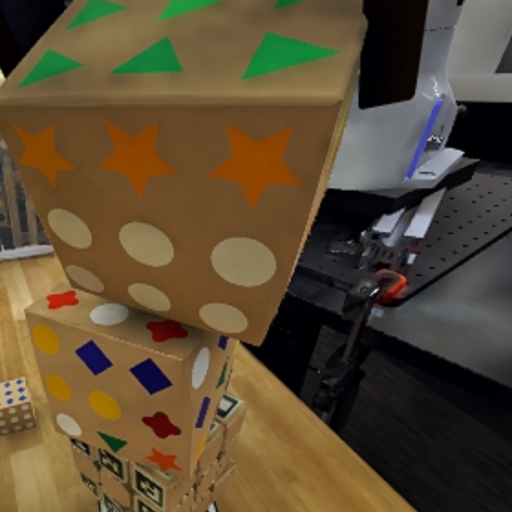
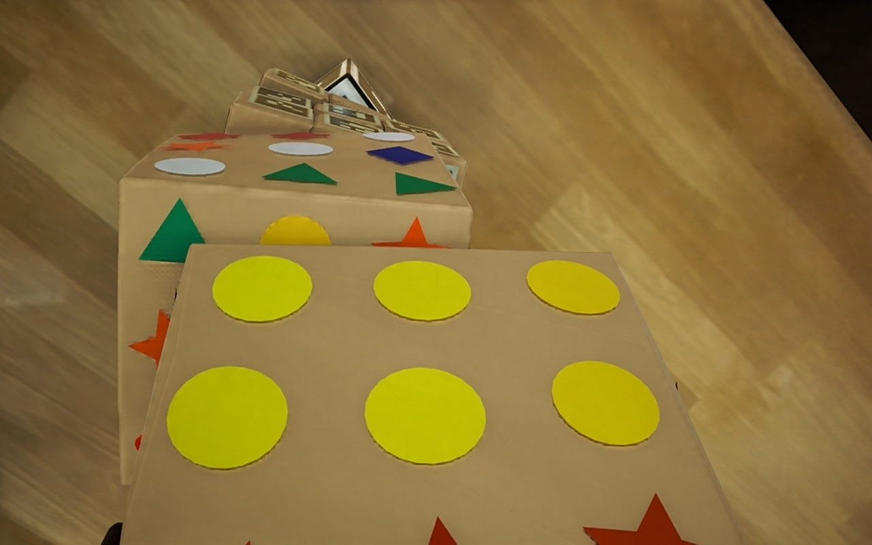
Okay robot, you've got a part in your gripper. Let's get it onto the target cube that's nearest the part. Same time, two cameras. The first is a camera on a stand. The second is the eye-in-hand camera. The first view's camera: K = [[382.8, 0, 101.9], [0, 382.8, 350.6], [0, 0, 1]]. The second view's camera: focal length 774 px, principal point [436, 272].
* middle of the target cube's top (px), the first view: [141, 285]
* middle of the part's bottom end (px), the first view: [195, 243]
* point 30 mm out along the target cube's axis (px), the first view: [138, 192]
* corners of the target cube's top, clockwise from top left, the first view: [21, 306], [115, 241], [254, 266], [183, 359]
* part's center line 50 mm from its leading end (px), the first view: [191, 45]
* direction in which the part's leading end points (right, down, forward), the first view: [0.22, 0.50, 0.84]
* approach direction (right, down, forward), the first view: [0.09, 0.78, 0.61]
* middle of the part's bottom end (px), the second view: [391, 382]
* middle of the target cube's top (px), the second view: [289, 356]
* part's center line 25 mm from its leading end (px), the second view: [409, 532]
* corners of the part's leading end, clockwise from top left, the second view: [186, 236], [615, 244], [528, 479], [211, 492]
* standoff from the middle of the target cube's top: 15.5 mm
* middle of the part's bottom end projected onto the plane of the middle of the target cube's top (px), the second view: [387, 339]
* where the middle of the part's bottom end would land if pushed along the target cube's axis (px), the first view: [192, 290]
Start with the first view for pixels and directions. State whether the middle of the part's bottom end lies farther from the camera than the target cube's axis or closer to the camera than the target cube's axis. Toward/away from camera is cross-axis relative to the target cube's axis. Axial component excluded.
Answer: closer
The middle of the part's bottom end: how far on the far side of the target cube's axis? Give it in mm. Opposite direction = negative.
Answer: -3.3
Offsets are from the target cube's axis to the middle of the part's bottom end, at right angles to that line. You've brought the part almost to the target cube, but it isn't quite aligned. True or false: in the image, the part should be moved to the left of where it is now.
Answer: True
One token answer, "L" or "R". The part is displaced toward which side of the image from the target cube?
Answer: R
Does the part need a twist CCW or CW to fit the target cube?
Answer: It needs a 1.7° twist CW.
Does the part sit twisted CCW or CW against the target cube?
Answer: It sits twisted 1.7° CCW.
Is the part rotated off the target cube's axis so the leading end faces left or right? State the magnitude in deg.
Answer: right, 5.0°
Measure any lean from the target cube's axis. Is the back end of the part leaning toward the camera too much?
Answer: Yes
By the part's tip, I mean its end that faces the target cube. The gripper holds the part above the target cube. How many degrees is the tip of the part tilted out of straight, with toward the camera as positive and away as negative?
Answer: -21.8°
